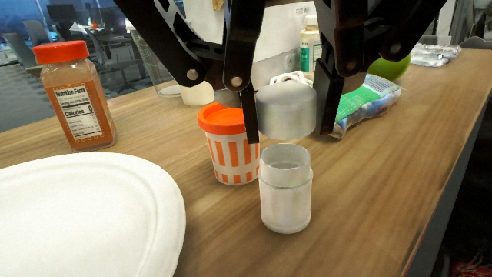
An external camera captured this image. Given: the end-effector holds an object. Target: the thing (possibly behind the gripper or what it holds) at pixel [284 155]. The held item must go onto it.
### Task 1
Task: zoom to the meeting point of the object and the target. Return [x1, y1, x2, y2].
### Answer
[190, 70, 330, 210]
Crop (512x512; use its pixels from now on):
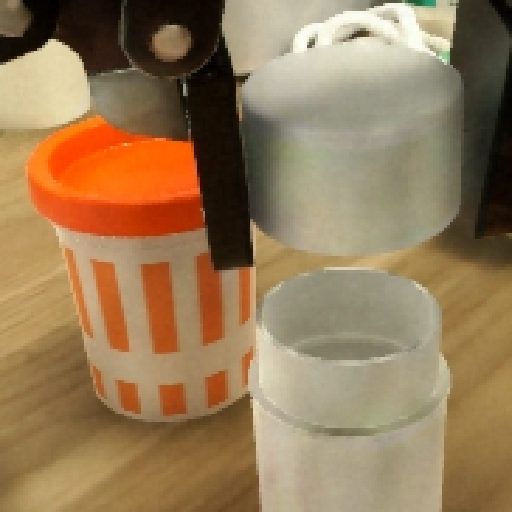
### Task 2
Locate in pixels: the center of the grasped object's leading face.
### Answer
[352, 200]
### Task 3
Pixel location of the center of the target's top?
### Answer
[346, 310]
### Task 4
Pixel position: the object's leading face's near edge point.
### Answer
[354, 257]
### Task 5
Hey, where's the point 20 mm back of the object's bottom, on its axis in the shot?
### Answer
[349, 79]
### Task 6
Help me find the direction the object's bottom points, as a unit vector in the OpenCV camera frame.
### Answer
[0.10, 0.84, 0.53]
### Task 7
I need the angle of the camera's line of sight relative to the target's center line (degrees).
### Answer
59 degrees
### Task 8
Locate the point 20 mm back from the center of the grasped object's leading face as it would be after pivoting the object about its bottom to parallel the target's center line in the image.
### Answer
[349, 75]
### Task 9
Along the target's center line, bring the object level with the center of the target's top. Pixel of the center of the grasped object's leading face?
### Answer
[354, 300]
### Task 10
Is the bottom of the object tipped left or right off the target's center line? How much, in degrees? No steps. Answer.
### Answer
0 degrees
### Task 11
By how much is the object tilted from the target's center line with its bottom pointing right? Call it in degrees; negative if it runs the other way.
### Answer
0
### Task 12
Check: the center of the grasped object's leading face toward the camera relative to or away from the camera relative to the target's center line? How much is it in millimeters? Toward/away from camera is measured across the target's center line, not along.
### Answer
away, 3.2 mm
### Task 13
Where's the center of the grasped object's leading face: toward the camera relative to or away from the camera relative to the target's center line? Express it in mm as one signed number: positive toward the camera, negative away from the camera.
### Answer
-3.2
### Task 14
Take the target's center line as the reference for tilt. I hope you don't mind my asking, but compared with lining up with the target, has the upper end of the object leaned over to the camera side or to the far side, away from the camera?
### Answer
Camera side
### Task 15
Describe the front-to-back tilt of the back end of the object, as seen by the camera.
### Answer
Leaning toward the camera
